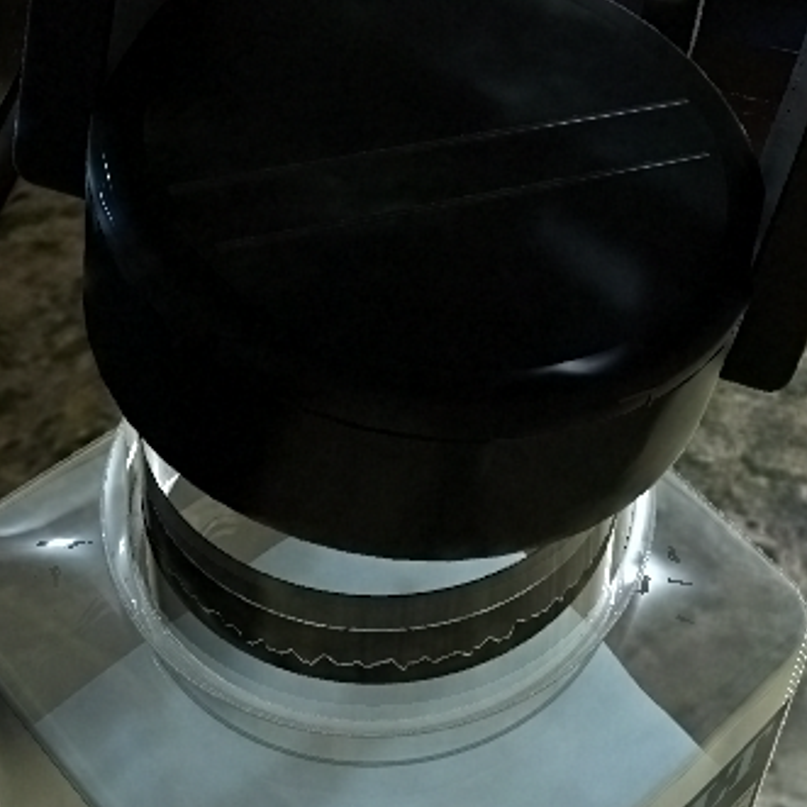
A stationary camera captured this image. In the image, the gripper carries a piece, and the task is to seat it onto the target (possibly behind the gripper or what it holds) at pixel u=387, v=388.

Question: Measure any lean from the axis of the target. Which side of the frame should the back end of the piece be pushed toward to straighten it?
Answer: Left
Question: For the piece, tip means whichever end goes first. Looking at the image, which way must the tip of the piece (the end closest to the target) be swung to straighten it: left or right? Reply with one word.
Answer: right
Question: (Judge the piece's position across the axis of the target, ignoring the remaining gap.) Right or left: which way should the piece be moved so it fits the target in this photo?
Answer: left
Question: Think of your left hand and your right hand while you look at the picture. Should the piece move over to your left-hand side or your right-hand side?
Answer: It should move over to the left-hand side.
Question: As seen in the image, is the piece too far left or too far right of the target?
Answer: Too far right
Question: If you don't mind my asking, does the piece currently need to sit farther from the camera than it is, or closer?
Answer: farther
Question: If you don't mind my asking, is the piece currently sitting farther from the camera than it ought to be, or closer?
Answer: closer
